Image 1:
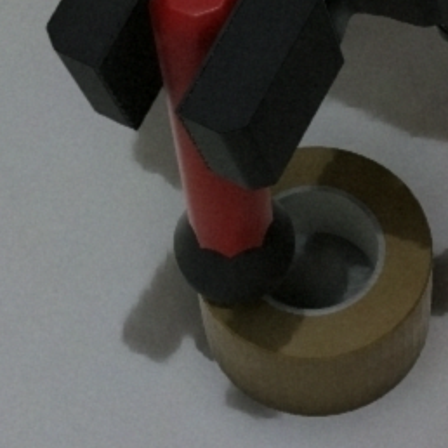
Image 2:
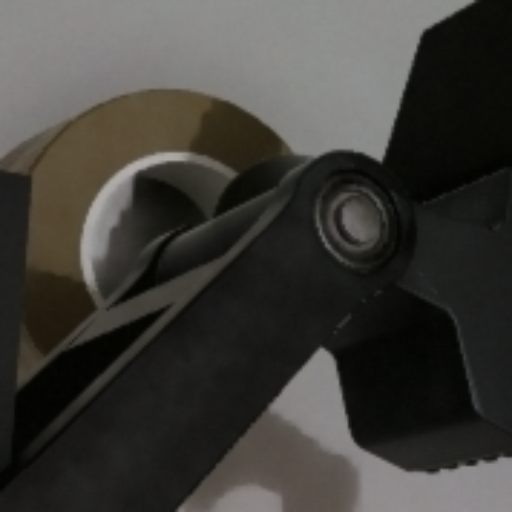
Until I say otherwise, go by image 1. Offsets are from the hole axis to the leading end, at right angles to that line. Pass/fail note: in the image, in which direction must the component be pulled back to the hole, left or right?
Right

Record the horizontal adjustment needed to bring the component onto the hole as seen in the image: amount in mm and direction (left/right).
10.1 mm right
